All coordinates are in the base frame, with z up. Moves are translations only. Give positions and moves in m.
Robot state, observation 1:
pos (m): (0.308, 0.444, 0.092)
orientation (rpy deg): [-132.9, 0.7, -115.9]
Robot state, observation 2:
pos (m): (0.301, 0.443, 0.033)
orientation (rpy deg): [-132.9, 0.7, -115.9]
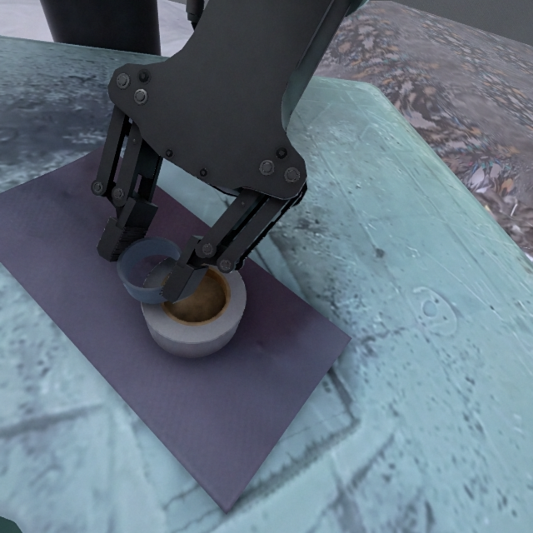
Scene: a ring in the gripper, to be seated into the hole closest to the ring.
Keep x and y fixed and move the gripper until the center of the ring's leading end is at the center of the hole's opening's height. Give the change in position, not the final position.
(0.000, 0.000, -0.003)
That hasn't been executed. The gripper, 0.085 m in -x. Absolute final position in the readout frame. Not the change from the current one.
(0.216, 0.443, 0.033)
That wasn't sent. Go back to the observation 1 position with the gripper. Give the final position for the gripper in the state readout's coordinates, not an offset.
(0.308, 0.444, 0.092)
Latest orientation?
[-132.9, 0.7, -115.9]
